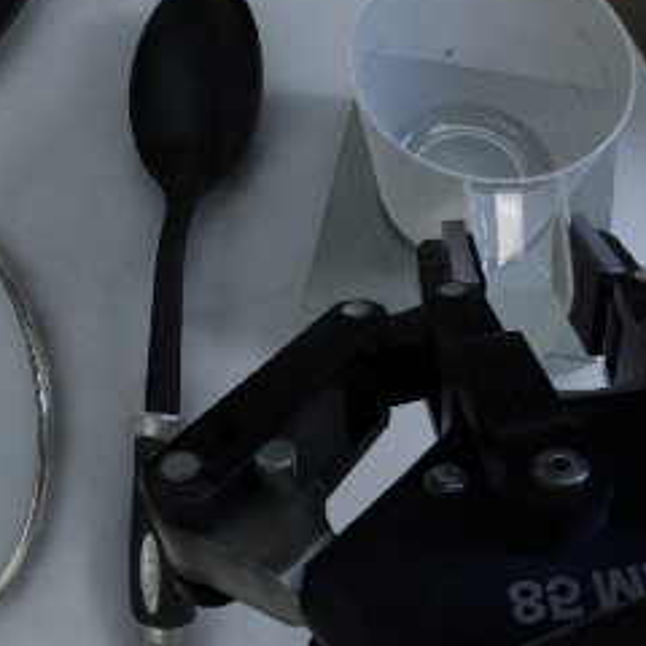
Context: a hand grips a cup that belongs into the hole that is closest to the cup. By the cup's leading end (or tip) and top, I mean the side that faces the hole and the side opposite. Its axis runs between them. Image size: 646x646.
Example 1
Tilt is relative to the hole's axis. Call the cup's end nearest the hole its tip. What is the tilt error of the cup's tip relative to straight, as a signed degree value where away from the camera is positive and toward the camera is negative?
-4.7°
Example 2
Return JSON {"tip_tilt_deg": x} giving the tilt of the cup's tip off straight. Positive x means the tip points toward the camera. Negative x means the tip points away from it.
{"tip_tilt_deg": 4.7}
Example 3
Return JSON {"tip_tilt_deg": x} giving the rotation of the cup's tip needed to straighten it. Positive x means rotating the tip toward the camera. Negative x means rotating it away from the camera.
{"tip_tilt_deg": -4.7}
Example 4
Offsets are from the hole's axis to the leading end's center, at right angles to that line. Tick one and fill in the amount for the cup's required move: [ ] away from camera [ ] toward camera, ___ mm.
Away from camera, 3.7 mm
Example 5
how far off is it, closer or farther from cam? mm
closer, 3.7 mm
